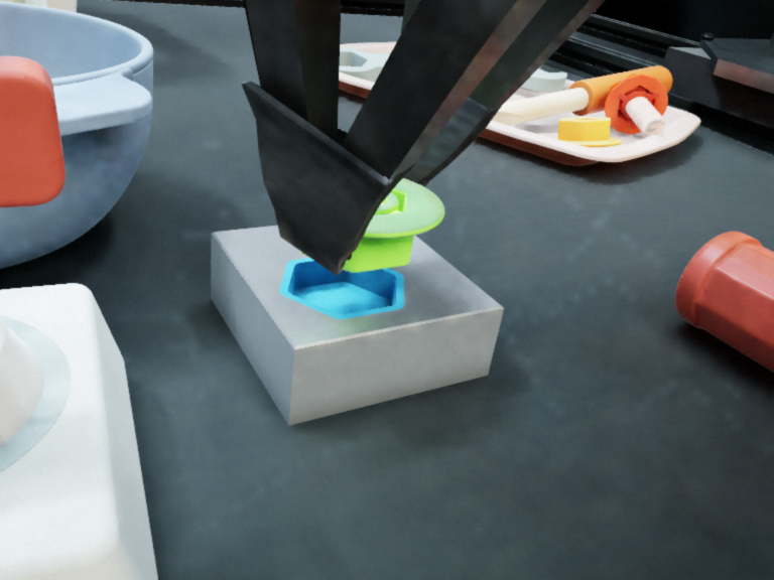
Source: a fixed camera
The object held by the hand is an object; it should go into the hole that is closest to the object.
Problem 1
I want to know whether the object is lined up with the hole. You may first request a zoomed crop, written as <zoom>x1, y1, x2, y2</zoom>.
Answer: <zoom>230, 150, 470, 390</zoom>
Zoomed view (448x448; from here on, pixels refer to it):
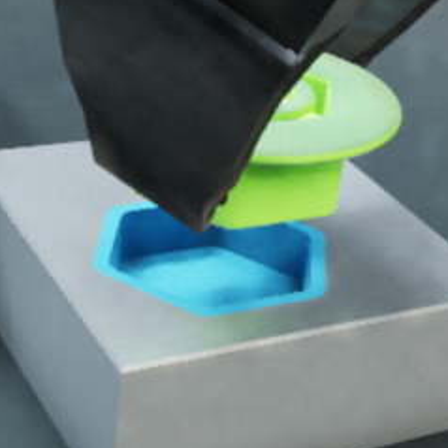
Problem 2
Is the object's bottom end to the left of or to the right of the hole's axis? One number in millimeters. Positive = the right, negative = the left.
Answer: 1.7
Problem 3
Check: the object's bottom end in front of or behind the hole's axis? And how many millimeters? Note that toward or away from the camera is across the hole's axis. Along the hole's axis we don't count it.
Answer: in front, 2.8 mm
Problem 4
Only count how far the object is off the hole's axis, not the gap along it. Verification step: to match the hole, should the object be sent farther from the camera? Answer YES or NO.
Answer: YES
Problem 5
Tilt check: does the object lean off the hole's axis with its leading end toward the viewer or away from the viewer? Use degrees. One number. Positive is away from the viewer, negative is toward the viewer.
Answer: -1
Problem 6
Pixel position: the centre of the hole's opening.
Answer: [213, 249]
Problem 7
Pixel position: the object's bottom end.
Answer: [235, 179]
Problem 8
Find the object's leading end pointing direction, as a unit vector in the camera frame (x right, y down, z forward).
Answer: [-0.12, 0.87, 0.47]
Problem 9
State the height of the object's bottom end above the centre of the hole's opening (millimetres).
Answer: 11.4 mm
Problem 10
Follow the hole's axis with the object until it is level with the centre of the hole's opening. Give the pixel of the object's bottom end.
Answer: [225, 261]
